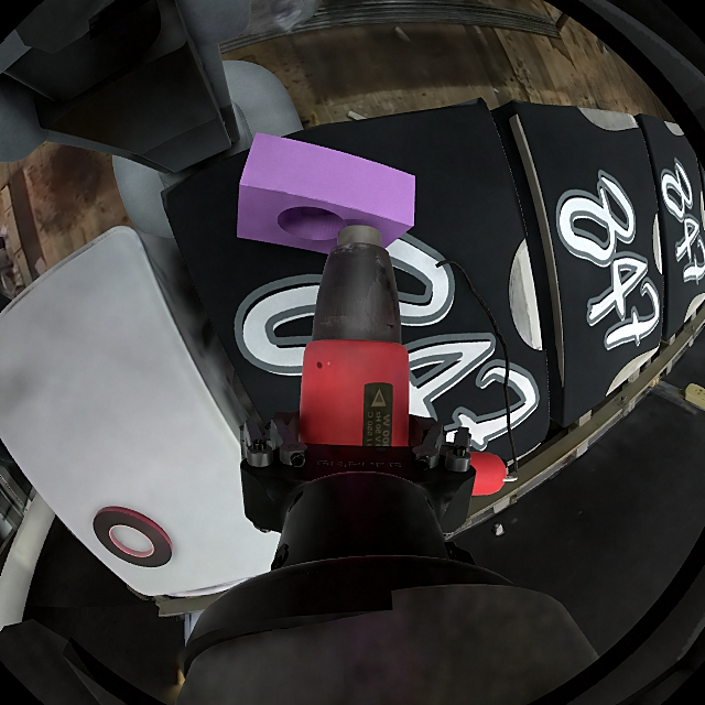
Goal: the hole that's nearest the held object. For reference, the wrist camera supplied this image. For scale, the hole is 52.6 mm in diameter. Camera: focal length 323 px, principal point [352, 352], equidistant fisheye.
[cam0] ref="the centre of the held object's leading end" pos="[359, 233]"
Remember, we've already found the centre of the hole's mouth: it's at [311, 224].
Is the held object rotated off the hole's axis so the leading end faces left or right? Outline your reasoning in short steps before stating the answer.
Leading end at [359, 233]
50 mm back along its center line: [357, 299]
If it were straight, that would be at [353, 298]
The difference has a component of 5.1 px right
At about 1.45 px/mm, that's 5.1 / 1.45 = 3.5 mm
Its back end leans asin(3.5 / 50) = 4° that way, so its leading end points left
=> left
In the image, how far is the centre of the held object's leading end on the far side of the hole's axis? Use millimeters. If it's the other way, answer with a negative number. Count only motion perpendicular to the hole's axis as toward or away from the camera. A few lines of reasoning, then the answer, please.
Leading end at [359, 233], hole at [311, 224]
Gap along the axis ≈ 5.5 mm
Pushed straight in, it lands at [360, 227]
Its miss has a component of 3.1 px to the near side
Scale that way ≈ 0.63 px/mm
Offset = 3.1 / 0.63 = 4.9 mm
=> -4.9
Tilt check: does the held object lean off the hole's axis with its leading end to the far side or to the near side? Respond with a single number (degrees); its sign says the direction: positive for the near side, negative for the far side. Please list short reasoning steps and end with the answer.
If it were straight, the held object would be seen about 63° from end-on
It's seen about 65° from end-on
Its back end leans 65 - 63 = 2° to the far side, so its leading end points to the near side
=> 2
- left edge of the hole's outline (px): [277, 221]
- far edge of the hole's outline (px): [312, 239]
